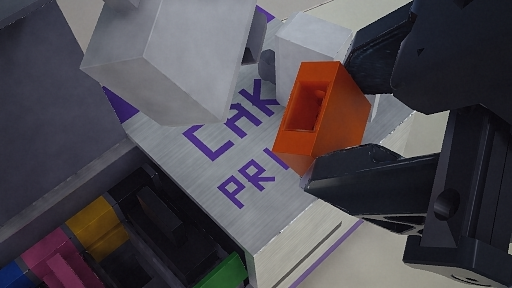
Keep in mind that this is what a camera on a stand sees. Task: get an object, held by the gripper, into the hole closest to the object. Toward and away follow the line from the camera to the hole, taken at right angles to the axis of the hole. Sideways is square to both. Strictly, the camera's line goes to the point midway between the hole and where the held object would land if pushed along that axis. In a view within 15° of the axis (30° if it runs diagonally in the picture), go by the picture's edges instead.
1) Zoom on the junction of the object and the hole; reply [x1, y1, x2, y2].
[170, 0, 390, 220]
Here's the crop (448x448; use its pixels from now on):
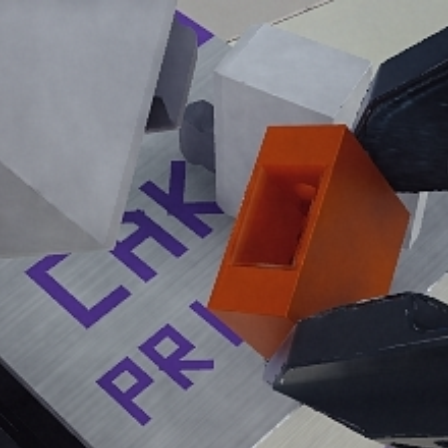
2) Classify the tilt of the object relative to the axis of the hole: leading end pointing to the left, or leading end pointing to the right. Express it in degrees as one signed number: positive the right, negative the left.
-1
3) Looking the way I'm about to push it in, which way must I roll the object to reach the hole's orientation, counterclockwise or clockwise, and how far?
Clockwise, 7°.
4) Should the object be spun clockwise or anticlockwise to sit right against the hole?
clockwise
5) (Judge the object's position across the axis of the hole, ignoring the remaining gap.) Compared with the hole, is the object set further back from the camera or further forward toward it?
Further back
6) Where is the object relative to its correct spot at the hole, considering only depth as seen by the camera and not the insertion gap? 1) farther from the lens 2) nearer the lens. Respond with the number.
1
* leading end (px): [173, 96]
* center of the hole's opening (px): [277, 215]
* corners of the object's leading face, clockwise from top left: [163, 60], [203, 52], [184, 133], [142, 139]
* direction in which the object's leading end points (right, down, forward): [0.52, 0.43, 0.74]
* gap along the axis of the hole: 28.9 mm
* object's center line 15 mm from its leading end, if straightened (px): [108, 27]
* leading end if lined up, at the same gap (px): [176, 110]
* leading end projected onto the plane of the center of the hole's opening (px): [274, 202]
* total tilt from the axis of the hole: 1 degree
